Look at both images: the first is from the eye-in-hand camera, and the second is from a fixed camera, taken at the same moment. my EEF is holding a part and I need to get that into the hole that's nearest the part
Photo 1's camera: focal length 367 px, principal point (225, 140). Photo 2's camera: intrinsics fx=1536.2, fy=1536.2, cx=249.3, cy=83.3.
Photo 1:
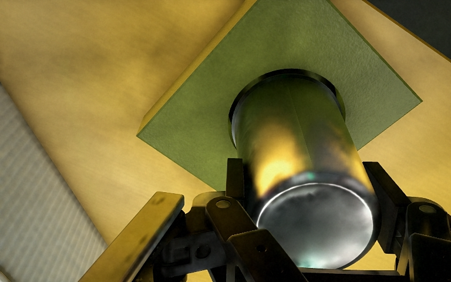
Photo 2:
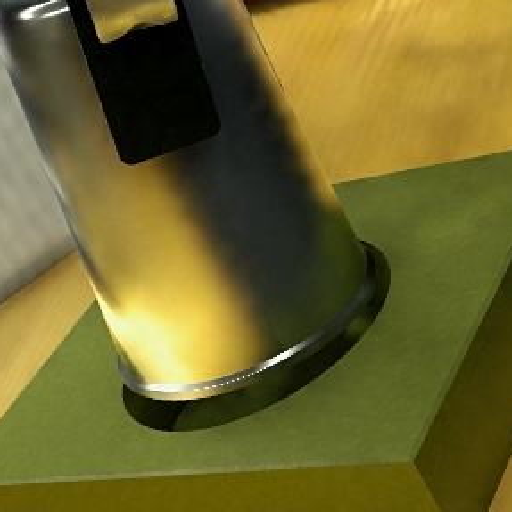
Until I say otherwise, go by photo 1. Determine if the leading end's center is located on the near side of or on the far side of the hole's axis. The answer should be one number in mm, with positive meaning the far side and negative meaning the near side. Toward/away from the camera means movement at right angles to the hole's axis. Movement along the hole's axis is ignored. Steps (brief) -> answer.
Photo 1: leading end at (286, 126), hole at (286, 123)
Photo 2: leading end at (247, 315), hole at (254, 328)
Let g be the gap along the axis, d the offset away from photo 1's camera, and s the offset to the right in photo 1
s ≈ -0.2 mm
In photo 1 it looks 1.7 mm out along the axis: 0.52 g + 0.86 d = 1.7
In photo 2 it looks 3.3 mm out along the axis: 0.89 g - 0.13 d - 0.44 s = 3.3
Solving: g = 3.6 mm, d = -0.2 mm
Answer: -0.2
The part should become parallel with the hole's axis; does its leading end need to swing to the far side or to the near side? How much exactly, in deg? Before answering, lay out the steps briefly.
If it were straight, the part would be seen about 32° from end-on
It's seen about 26° from end-on
Its tail end leans 32 - 26 = 6° to the near side, so its leading end points to the far side
Answer: near side, 6 degrees
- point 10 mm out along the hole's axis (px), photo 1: (288, 132)
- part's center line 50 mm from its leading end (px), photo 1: (298, 171)
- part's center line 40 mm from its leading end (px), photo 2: (182, 168)
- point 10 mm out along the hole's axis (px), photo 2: (235, 295)
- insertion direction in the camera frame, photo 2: [0.45, 0.83, 0.33]
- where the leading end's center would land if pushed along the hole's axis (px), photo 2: (254, 327)
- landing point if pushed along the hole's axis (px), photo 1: (285, 123)
